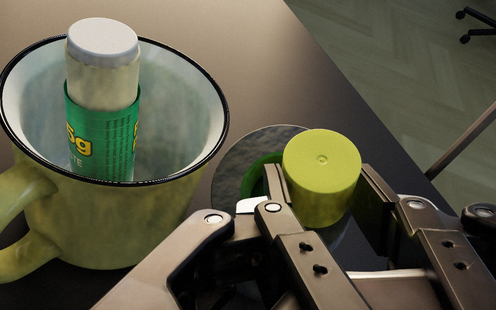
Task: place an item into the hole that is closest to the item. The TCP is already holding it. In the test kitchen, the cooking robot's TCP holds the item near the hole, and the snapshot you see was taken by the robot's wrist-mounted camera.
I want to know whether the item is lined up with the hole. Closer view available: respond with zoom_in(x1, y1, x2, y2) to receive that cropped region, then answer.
zoom_in(230, 60, 440, 270)
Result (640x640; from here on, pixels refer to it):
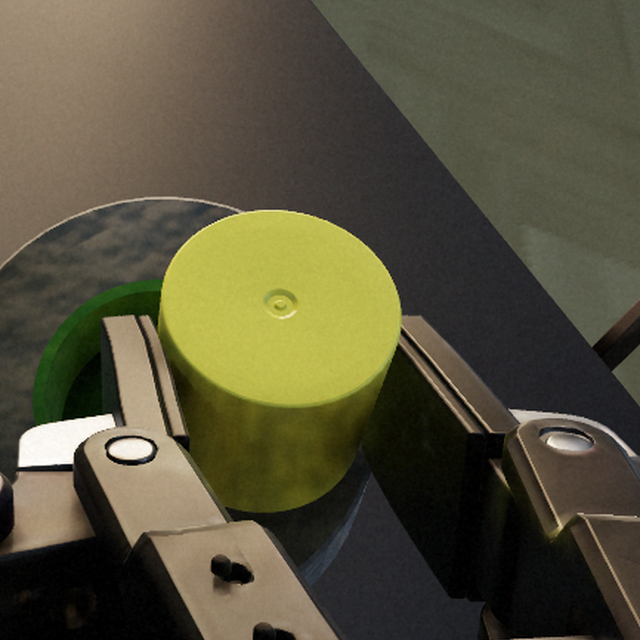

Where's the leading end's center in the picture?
(254, 416)

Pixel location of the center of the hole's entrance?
(155, 394)

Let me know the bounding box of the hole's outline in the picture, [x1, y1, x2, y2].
[44, 290, 268, 505]

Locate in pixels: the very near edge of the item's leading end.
(274, 512)

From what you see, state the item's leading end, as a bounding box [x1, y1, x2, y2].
[149, 327, 359, 513]

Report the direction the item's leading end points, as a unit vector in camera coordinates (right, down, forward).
[0.02, 0.57, 0.82]

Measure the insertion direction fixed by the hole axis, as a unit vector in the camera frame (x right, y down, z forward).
[0.15, 0.36, 0.92]

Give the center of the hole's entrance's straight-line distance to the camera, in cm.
19.1 cm

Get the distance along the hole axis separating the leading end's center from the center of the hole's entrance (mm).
5

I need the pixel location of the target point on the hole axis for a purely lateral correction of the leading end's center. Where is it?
(152, 384)

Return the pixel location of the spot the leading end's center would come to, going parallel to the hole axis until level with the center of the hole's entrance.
(254, 425)

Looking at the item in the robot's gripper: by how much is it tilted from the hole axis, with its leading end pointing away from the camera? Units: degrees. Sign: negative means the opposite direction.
-12

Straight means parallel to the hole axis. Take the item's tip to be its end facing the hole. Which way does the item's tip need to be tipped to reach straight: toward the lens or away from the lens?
Away from the lens, by 12°.

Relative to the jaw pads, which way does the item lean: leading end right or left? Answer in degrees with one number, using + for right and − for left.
2

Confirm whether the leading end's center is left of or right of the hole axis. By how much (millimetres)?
14 mm right

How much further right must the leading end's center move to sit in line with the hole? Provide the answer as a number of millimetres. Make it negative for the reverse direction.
-14

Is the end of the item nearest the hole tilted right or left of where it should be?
left

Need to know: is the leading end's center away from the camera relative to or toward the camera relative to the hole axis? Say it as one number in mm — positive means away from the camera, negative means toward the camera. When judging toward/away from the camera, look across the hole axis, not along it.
-7

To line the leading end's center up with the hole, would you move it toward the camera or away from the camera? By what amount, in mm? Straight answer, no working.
7 mm away

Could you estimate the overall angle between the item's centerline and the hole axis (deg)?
15
